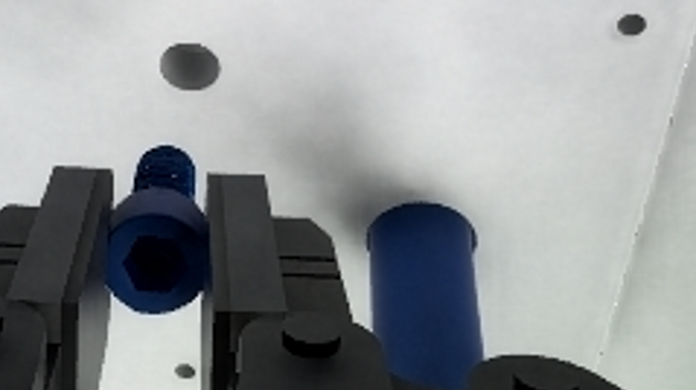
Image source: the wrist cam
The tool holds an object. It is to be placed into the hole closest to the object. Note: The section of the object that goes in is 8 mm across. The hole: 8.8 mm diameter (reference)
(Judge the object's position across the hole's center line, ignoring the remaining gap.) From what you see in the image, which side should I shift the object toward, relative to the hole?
The right

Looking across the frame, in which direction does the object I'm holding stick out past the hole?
To the left.

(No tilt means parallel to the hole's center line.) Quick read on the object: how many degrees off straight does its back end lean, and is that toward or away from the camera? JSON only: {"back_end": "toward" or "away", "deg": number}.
{"back_end": "toward", "deg": 22}
